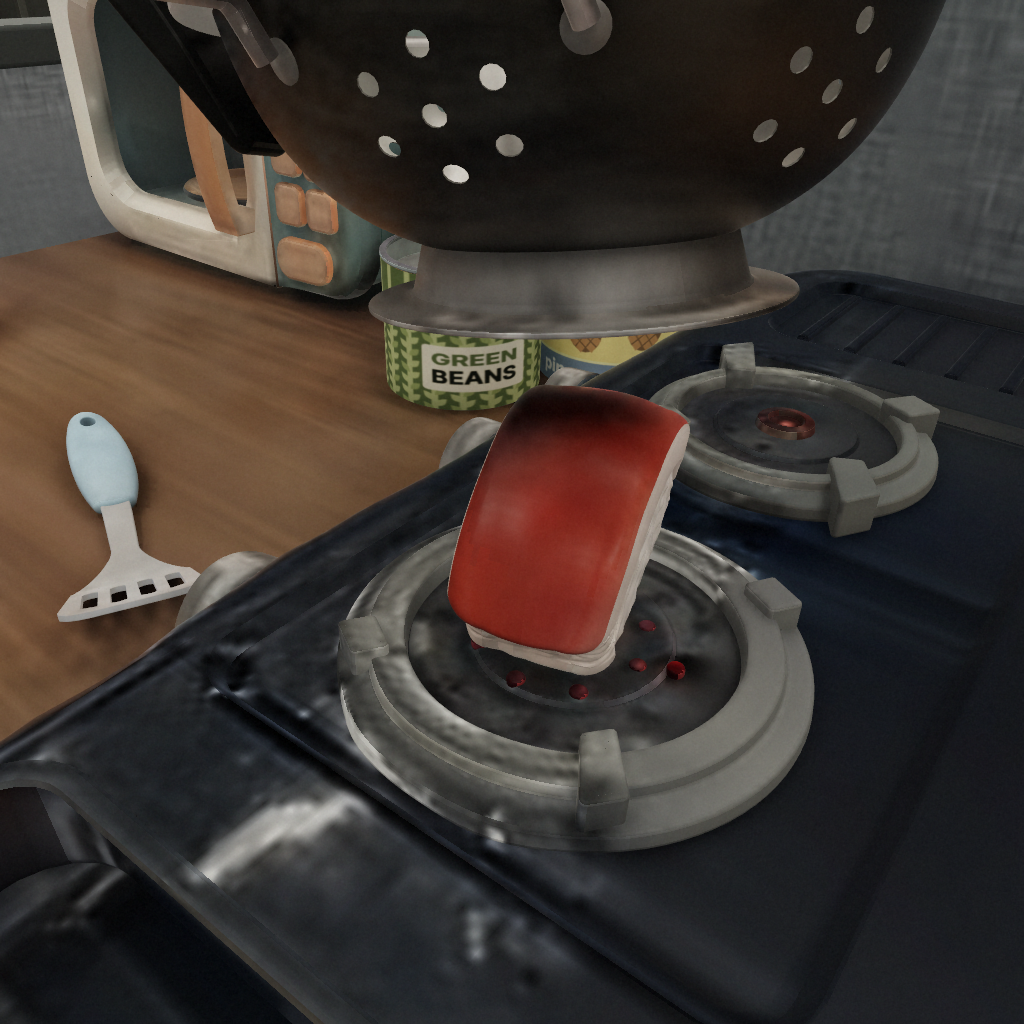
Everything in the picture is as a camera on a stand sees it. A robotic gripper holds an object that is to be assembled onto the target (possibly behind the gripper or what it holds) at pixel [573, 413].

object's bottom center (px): (579, 296)
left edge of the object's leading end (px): (374, 304)
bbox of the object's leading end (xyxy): [369, 266, 798, 340]
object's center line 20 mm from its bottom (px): (576, 146)
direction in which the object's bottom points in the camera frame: [0.06, 0.92, 0.38]
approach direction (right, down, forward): [-0.02, 0.84, 0.55]
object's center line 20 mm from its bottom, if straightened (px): (589, 148)
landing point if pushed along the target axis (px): (571, 424)
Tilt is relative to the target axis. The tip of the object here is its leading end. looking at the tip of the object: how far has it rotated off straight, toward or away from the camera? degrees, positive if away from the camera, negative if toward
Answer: -10°
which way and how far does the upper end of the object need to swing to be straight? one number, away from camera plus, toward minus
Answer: -10°
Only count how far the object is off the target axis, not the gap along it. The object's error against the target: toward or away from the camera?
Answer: Toward
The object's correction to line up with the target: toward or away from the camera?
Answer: Away
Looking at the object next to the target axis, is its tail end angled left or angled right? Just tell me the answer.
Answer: left
